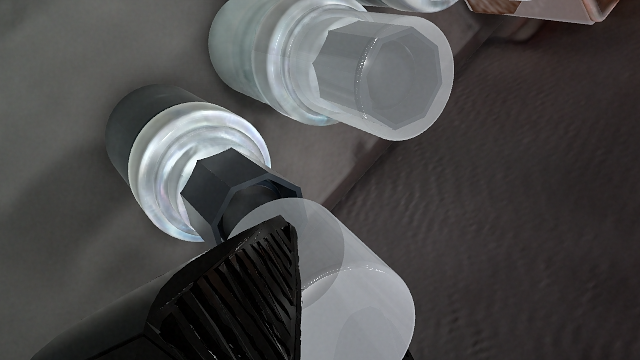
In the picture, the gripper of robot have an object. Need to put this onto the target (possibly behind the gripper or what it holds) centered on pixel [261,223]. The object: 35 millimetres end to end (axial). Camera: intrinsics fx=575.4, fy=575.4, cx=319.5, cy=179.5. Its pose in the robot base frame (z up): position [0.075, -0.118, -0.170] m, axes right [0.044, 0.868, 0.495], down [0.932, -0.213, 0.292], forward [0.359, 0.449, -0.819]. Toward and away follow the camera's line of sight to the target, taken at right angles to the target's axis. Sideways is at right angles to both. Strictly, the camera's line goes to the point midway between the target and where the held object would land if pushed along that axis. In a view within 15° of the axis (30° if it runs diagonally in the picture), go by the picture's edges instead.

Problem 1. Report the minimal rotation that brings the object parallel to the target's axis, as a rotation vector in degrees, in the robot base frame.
[-8, 1, 0]

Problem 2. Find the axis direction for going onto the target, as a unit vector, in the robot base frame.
[0.00, 0.00, -1.00]

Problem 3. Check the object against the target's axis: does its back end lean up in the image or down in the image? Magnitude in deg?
6° down

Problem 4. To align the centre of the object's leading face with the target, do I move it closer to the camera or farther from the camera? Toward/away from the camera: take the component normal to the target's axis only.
closer

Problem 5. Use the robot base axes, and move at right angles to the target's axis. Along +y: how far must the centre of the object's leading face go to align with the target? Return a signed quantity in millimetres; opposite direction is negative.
-2.6

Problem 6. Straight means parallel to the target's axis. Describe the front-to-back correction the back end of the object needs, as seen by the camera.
Leaning away from the camera

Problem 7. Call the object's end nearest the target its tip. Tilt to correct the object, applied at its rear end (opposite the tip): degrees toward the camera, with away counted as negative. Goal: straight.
-6°
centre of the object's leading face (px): (285, 258)
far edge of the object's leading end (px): (324, 294)
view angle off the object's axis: 32°
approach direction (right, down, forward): [-0.49, -0.29, 0.82]
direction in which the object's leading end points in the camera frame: [-0.37, -0.31, 0.88]

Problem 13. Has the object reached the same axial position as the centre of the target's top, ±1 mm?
no
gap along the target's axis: 6.2 mm
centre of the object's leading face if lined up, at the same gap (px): (272, 233)
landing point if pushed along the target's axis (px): (273, 248)
